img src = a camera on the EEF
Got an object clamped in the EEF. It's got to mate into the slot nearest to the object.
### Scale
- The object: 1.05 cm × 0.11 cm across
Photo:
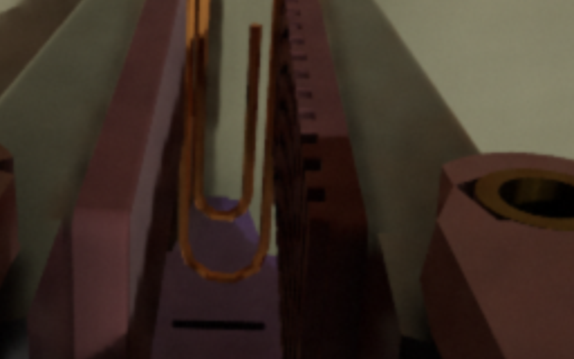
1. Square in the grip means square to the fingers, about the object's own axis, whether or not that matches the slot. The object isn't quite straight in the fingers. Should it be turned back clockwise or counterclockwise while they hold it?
It should be turned back counterclockwise, 5 degrees.

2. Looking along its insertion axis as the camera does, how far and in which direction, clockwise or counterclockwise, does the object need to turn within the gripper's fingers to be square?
It needs to turn 5° counterclockwise in the fingers.

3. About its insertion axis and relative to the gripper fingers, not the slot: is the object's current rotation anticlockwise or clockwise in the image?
clockwise

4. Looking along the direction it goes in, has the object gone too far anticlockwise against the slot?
No

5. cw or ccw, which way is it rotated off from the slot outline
cw

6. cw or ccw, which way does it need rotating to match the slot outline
ccw

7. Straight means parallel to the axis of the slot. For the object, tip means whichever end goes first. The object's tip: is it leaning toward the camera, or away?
away
